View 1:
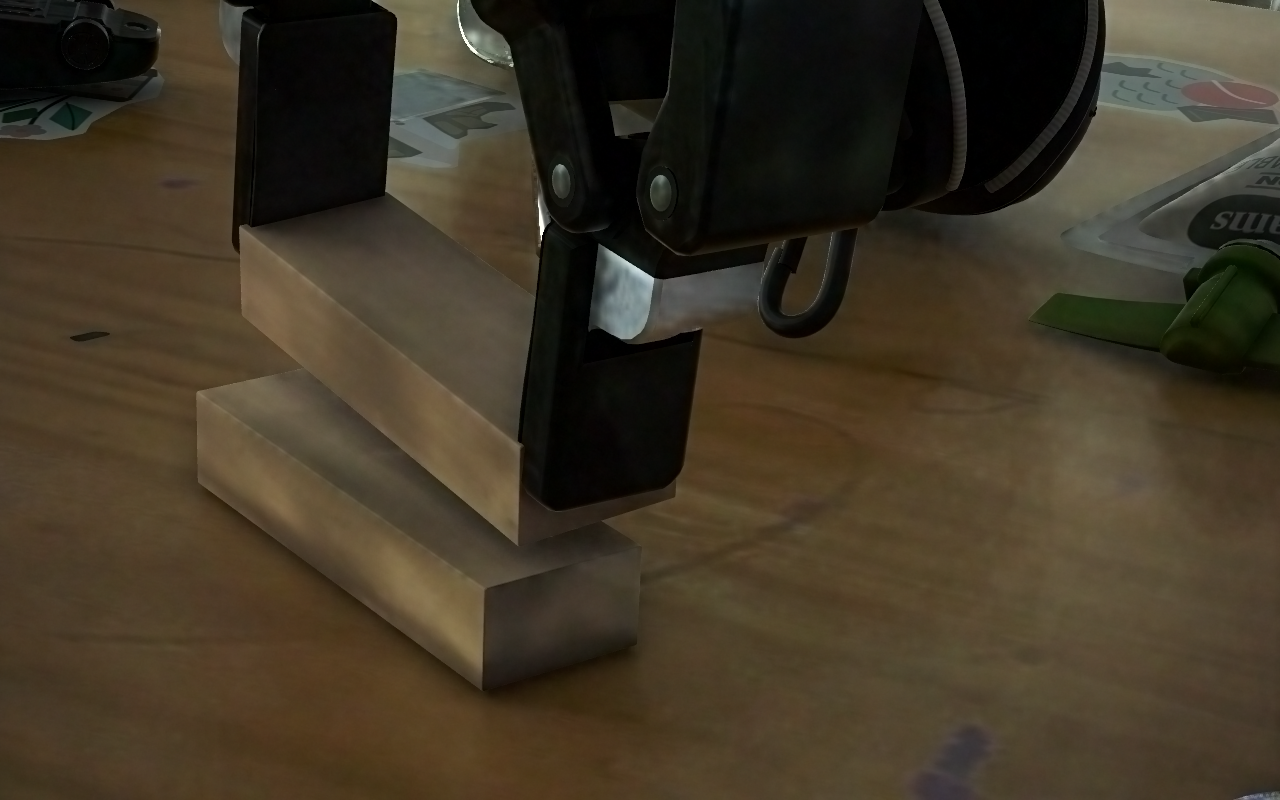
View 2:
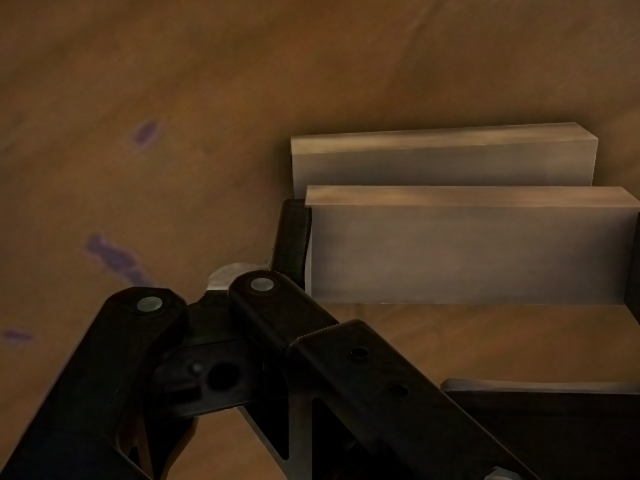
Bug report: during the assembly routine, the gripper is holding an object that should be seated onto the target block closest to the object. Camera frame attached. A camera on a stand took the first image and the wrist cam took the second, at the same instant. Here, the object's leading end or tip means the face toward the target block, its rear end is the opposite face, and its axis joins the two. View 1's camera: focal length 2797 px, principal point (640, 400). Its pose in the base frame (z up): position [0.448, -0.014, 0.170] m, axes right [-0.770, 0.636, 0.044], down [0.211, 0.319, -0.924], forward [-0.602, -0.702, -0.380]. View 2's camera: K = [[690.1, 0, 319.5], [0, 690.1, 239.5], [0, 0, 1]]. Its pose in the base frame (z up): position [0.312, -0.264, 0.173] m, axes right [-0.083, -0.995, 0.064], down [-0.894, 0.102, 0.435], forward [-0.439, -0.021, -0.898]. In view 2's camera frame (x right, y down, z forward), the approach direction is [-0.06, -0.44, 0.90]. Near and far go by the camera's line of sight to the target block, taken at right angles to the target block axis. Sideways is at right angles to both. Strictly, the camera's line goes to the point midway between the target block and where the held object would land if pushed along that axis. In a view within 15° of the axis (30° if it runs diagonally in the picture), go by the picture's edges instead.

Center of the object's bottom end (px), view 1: (447, 402)
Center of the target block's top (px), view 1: (407, 463)
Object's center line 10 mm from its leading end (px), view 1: (447, 337)
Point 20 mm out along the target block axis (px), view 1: (409, 327)
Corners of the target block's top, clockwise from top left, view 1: (192, 390), (343, 358), (646, 545), (484, 590)
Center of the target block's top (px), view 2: (444, 193)
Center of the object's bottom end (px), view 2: (459, 233)
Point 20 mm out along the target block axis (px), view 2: (464, 226)
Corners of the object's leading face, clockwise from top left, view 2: (306, 185), (621, 186), (605, 278), (307, 276)
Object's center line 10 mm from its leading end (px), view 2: (466, 248)
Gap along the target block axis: 6 mm
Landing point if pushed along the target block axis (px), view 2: (453, 222)
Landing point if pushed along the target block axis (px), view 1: (446, 444)

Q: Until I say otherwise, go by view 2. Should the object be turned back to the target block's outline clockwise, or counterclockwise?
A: counterclockwise

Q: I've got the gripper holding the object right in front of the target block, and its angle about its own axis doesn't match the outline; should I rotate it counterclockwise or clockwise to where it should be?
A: Rotate it 2° counterclockwise.

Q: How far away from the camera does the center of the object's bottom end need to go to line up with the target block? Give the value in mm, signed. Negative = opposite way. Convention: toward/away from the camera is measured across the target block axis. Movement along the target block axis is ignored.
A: -9

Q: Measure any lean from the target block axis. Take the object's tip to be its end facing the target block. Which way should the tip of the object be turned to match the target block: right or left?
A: Left

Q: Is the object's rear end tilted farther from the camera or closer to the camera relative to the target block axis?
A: Closer
